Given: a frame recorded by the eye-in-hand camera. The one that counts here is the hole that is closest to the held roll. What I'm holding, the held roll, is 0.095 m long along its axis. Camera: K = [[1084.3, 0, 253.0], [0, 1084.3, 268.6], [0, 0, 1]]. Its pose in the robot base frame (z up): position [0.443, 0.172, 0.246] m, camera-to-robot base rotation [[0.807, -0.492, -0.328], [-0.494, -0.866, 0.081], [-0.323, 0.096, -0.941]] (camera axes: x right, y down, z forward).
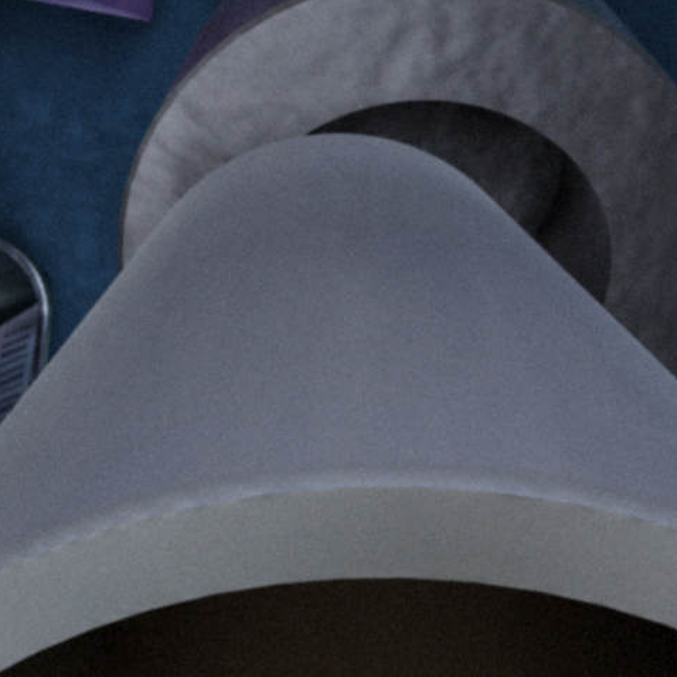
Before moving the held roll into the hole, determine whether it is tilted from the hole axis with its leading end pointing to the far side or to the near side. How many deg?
Far side, 13.9°
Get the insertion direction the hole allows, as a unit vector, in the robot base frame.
[0.00, 0.41, -0.91]
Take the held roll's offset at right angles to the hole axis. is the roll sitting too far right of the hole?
no
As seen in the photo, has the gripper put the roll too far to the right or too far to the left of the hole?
It has put it too far to the left.
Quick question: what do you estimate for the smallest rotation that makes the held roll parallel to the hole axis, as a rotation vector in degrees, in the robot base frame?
[10, -9, -4]
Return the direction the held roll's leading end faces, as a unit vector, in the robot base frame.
[-0.17, 0.24, -0.96]
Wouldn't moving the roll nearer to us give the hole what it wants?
No
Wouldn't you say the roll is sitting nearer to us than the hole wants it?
Yes
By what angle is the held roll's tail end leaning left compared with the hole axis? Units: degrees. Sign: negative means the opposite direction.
-2.7
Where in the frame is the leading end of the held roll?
x=329, y=327
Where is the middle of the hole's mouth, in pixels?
x=413, y=276
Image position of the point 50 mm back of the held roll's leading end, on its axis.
x=338, y=516
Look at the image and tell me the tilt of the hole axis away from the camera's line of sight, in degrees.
27.0°
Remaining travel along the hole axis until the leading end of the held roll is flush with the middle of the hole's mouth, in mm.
19.0 mm
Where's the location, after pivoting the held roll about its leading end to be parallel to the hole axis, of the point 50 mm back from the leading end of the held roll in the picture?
x=311, y=655
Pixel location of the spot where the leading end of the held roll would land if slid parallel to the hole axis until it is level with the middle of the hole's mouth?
x=333, y=256
